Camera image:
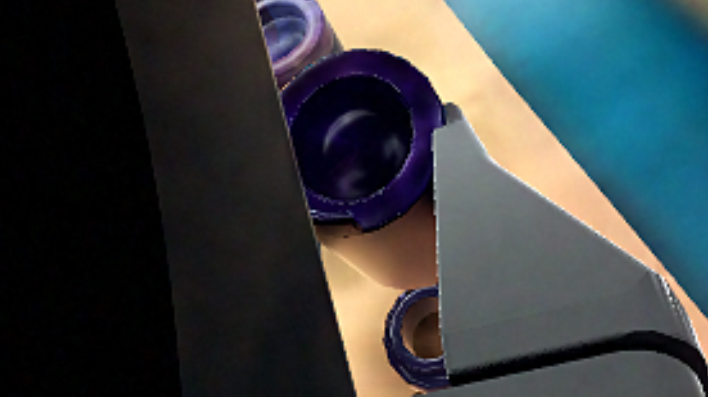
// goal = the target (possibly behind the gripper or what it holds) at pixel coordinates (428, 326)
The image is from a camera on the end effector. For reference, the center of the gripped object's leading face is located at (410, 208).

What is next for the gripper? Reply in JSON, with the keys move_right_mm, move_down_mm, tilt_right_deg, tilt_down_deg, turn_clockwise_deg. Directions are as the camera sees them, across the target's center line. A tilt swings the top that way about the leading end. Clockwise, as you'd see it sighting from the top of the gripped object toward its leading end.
{"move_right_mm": -10.2, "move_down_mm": 4.8, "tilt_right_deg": -3, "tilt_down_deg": -10, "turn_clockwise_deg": 0}
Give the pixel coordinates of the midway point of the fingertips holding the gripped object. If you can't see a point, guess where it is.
(376, 151)
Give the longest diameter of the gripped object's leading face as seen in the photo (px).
158
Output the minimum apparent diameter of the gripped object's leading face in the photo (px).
147
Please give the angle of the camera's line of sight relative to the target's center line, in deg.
23
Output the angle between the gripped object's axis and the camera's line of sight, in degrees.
19
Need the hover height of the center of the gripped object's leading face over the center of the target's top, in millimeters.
51
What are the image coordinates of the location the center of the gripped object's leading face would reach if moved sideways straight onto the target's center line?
(360, 238)
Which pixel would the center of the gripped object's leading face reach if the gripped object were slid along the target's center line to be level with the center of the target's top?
(469, 301)
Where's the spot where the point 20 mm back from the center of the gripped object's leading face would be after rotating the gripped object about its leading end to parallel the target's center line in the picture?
(380, 160)
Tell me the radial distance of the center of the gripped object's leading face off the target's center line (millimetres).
11
